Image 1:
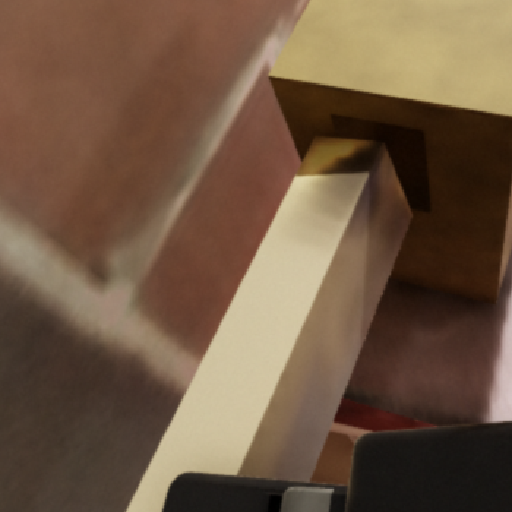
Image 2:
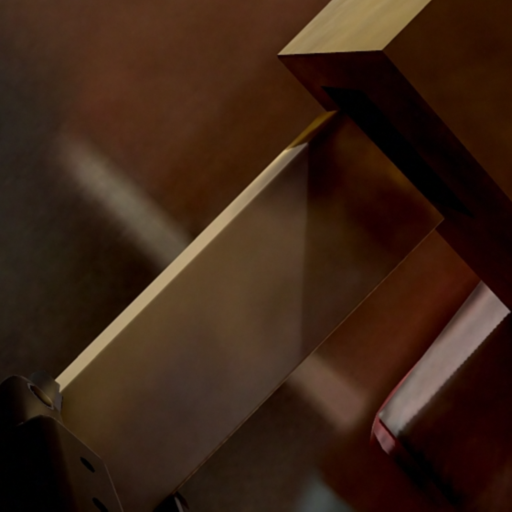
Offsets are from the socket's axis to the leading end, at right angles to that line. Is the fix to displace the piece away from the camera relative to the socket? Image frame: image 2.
No
